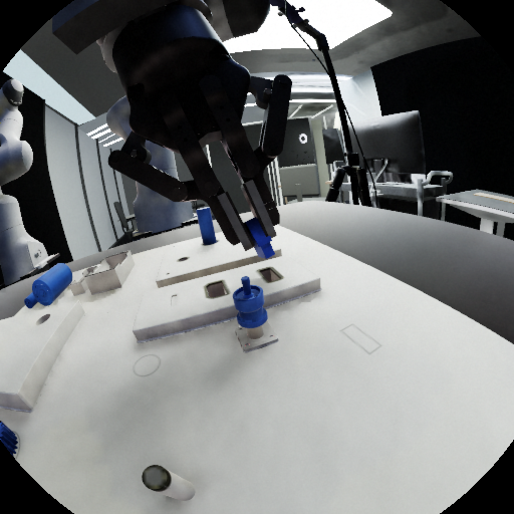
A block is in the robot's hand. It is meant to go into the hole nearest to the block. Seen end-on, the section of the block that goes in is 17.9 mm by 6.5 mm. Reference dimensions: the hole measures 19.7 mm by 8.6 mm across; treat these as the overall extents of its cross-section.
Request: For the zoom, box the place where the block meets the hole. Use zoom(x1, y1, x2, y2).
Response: zoom(200, 180, 310, 290)
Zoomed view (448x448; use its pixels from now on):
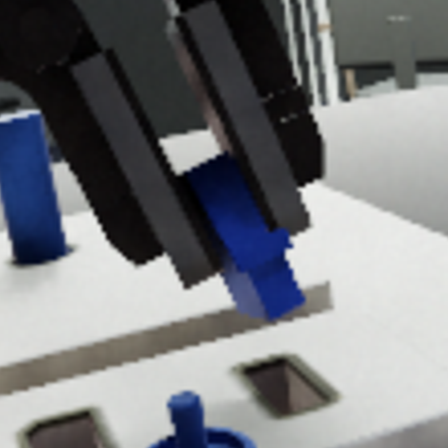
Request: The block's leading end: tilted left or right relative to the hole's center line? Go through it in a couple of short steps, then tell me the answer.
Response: Leading end at (271,308)
20 mm back along its center line: (217,195)
If it were straight, that would be at (254,187)
The difference has a component of 37.4 px left
At about 6.45 px/mm, that's 37.4 / 6.45 = 5.8 mm
Its tail end leans asin(5.8 / 20) = 17° that way, so its leading end points right
Final answer: Right
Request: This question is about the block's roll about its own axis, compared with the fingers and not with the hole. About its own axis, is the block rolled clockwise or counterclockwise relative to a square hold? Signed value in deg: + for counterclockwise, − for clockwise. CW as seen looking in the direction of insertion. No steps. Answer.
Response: 11
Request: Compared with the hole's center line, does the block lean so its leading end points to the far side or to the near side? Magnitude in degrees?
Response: 9° to the near side
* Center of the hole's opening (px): (282,383)
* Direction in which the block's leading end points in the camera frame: [0.43, 0.89, 0.17]
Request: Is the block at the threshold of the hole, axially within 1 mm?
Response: No
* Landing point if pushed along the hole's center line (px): (282,382)
